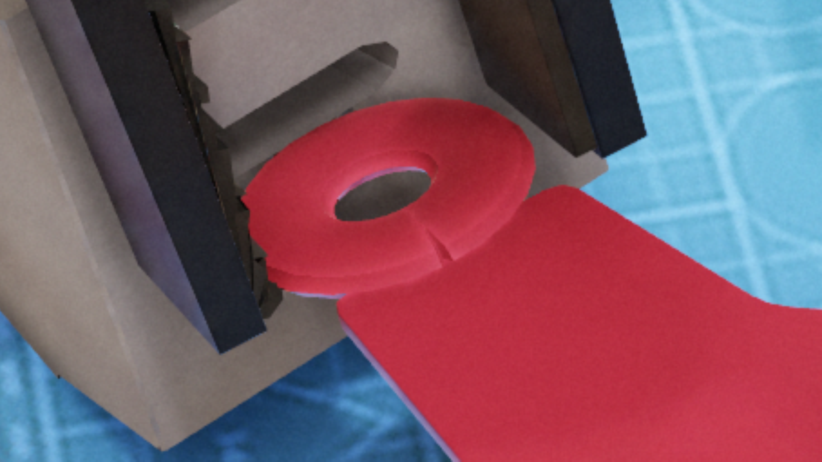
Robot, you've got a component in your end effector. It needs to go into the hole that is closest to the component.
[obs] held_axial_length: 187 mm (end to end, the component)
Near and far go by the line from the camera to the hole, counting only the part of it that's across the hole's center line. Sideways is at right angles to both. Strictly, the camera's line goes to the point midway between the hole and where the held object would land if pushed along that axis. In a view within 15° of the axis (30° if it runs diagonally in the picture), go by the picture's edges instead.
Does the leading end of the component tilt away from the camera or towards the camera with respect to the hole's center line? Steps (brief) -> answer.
If it were straight, the component would be seen about 38° from end-on
It's seen about 41° from end-on
Its back end leans 41 - 38 = 3° away from the camera, so its leading end points towards the camera
Final answer: towards
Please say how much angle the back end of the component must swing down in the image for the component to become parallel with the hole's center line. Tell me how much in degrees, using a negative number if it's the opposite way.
-2
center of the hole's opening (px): [271, 127]
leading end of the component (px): [299, 142]
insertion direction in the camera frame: [-0.55, -0.30, 0.78]
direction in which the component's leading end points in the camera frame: [-0.56, -0.35, 0.75]
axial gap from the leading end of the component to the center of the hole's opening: 6.5 mm
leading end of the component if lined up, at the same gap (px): [298, 143]
